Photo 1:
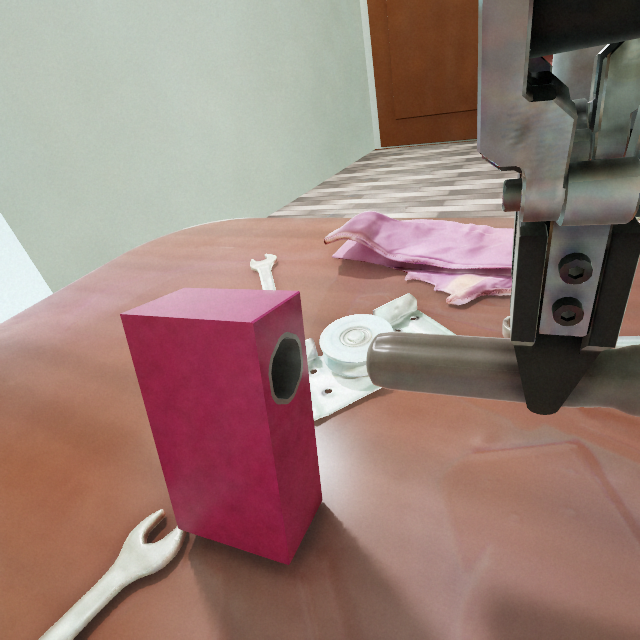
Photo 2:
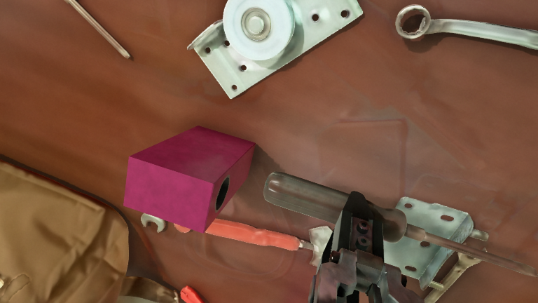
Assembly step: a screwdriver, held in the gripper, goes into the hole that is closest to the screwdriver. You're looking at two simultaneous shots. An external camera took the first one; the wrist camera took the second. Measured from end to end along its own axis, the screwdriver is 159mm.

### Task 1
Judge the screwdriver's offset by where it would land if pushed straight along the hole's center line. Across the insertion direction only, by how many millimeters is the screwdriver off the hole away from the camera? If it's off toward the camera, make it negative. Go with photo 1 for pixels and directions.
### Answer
+14 mm

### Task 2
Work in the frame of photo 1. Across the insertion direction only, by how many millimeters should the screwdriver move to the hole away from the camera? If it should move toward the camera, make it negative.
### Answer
-14 mm

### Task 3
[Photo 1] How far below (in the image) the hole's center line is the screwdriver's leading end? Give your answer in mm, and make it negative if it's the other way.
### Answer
-6

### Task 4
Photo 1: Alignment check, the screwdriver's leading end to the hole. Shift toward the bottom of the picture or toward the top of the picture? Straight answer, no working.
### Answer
Down

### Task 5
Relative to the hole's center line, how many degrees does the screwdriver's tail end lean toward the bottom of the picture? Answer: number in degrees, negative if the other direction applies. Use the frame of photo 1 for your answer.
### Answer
-1
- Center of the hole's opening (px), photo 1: (287, 368)
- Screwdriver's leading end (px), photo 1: (370, 359)
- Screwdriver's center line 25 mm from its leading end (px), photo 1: (443, 365)
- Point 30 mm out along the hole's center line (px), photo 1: (371, 377)
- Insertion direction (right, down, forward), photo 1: [-0.92, -0.05, 0.39]
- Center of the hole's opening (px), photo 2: (222, 193)
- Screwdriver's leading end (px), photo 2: (265, 184)
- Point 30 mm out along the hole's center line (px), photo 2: (267, 208)
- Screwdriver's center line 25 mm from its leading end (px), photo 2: (304, 196)
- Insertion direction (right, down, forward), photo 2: [-0.95, -0.29, 0.12]
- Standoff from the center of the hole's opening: 25 mm
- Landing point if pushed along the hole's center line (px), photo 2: (227, 171)
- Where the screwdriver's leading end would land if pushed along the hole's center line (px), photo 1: (305, 353)
